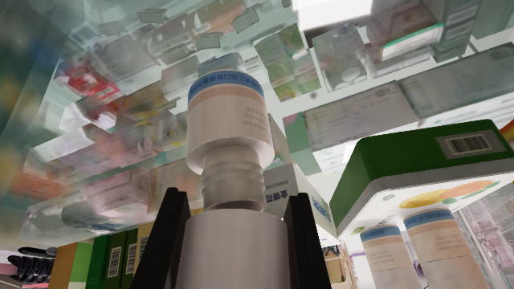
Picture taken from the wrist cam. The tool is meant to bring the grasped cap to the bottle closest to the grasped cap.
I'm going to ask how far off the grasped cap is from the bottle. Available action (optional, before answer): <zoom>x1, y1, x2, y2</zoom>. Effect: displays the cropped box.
<zoom>150, 109, 330, 289</zoom>
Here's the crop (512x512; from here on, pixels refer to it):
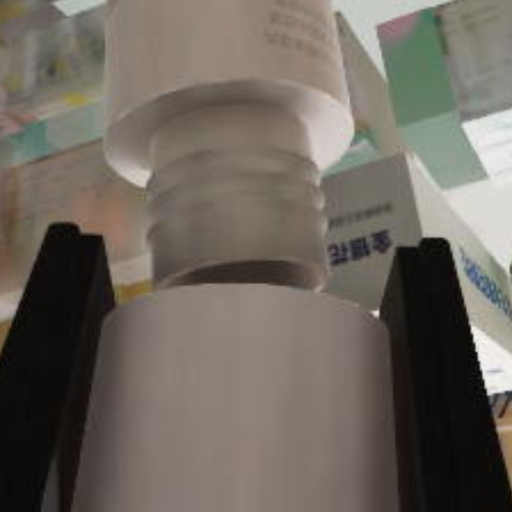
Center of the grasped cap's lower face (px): [246, 336]
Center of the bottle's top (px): [242, 288]
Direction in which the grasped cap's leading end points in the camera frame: [0.01, -0.82, 0.58]
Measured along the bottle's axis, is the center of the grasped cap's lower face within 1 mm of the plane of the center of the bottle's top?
No
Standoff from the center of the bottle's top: 7.0 mm
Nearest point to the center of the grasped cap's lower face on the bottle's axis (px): [246, 336]
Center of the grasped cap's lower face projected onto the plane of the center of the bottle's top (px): [243, 288]
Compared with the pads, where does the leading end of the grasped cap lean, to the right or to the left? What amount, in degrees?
0 degrees
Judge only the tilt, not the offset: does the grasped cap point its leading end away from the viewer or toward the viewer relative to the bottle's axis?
Away
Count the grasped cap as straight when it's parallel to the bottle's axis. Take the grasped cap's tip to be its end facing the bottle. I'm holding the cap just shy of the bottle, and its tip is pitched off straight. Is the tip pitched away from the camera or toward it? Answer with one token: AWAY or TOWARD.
AWAY
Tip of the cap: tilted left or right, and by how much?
Right by 8°
